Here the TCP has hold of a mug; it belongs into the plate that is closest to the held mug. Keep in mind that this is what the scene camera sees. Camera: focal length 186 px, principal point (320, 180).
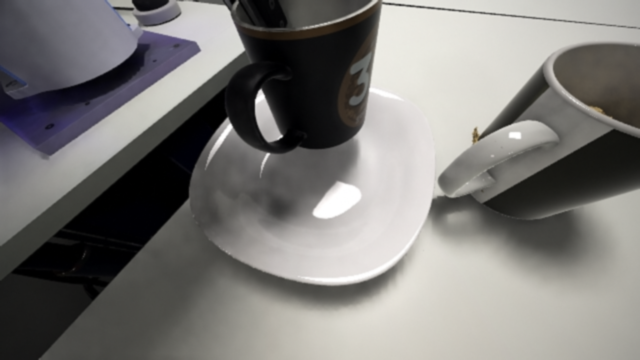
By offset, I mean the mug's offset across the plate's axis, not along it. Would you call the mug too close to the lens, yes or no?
No
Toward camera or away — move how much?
35.3 mm toward the camera.
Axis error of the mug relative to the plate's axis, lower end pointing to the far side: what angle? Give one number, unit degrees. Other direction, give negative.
-1
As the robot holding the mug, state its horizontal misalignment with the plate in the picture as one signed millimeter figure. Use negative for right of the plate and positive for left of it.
-8.2 mm
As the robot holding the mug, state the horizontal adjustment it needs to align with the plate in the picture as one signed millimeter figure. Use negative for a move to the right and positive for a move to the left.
+8.2 mm
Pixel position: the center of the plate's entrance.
(316, 147)
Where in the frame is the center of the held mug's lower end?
(320, 116)
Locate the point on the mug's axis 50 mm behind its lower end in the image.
(313, 63)
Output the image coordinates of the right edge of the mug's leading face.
(364, 109)
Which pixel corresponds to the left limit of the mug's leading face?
(277, 122)
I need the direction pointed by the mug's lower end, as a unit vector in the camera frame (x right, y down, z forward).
[0.10, 0.50, 0.86]
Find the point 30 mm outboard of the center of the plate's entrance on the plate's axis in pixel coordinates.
(311, 122)
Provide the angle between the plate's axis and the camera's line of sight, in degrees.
40°
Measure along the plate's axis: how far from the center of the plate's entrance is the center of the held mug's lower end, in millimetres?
4.1 mm
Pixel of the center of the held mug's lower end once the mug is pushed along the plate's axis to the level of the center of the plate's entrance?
(320, 119)
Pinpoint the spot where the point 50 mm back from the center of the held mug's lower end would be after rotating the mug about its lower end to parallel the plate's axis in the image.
(314, 64)
